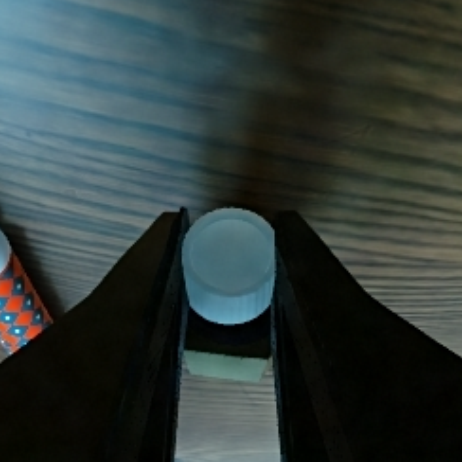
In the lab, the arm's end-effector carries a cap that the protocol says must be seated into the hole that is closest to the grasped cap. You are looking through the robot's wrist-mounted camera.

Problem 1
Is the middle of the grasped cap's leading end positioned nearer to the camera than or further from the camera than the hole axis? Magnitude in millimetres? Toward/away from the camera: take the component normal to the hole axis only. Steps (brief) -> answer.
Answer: Leading end at (229, 279), hole at (234, 290)
Gap along the axis ≈ 6.0 mm
Pushed straight in, it lands at (229, 289)
Its miss has a component of 0.9 px further from the camera
Scale that way ≈ 4.63 px/mm
Offset = 0.9 / 4.63 = 0.2 mm
Final answer: further, 0.2 mm
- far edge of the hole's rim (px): (235, 249)
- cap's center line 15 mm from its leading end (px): (230, 255)
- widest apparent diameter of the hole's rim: 94 px
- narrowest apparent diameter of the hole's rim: 85 px
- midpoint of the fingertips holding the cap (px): (228, 237)
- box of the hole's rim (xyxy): [187, 249, 281, 334]
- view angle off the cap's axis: 16°
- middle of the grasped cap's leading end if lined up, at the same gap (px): (234, 280)
